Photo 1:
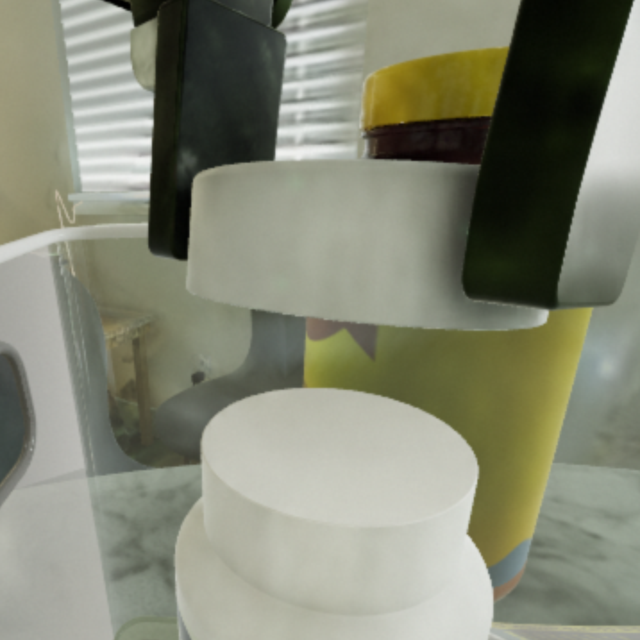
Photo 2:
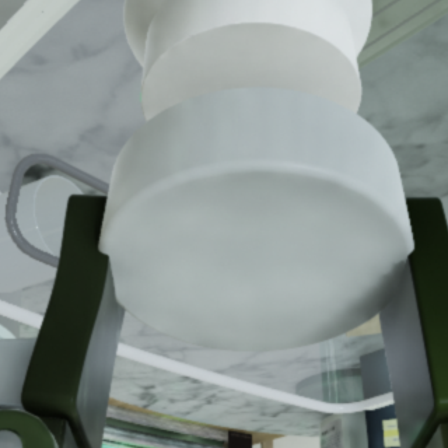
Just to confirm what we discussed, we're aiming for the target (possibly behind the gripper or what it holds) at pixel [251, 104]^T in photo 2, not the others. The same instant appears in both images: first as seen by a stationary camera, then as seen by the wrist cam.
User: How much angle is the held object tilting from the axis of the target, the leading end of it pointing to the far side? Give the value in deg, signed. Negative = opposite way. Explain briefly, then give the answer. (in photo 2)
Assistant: Leading end at [255, 199]
10 mm back along its center line: [255, 247]
If it were straight, that would be at [257, 253]
The difference has a component of 4.9 px to the near side
At about 3.11 px/mm, that's 4.9 / 3.11 = 1.6 mm
Its tail end leans asin(1.6 / 10) = 9° that way, so its leading end points to the far side
Final answer: +9
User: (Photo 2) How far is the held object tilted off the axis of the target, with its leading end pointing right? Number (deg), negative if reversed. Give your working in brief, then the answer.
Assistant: Leading end at [255, 199]
10 mm back along its center line: [255, 247]
If it were straight, that would be at [257, 253]
The difference has a component of 1.2 px left
At about 6.54 px/mm, that's 1.2 / 6.54 = 0.2 mm
Its tail end leans asin(0.2 / 10) = 1° that way, so its leading end points right
Final answer: +1
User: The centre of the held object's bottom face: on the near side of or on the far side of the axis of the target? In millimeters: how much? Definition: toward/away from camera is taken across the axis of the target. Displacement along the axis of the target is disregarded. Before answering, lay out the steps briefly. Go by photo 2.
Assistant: Photo 2: leading end at [255, 199], target at [251, 104]
Photo 1: leading end at [349, 299], target at [330, 439]
Let g be the gap along the axis, d the offset away from photo 2's camera, and s the offset to the right in photo 2
s ≈ 0.1 mm
In photo 2 it looks 15.3 mm out along the axis: 0.76 g + 0.65 d = 15.3
In photo 1 it looks 20.2 mm out along the axis: 0.87 g - 0.42 d - 0.26 s = 20.2
Solving: g = 22.1 mm, d = -2.3 mm
Final answer: Near side, 2.3 mm
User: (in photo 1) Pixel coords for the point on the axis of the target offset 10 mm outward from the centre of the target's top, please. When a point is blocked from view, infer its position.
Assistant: [334, 381]
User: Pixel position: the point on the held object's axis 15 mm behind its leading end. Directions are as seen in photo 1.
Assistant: [365, 189]
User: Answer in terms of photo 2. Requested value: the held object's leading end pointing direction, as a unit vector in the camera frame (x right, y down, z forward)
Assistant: [0.01, -0.64, 0.77]
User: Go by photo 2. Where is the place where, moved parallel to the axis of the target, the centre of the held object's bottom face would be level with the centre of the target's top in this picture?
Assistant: [251, 96]
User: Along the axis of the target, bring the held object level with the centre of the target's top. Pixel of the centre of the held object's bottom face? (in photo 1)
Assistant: [339, 435]
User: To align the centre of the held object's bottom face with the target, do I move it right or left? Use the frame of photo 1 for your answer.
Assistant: Left
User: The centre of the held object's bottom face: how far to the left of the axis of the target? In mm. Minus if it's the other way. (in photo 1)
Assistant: -1.3
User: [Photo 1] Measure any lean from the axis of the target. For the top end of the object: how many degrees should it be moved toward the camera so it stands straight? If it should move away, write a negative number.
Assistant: +8°
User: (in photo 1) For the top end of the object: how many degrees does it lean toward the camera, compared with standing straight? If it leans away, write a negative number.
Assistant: -8°
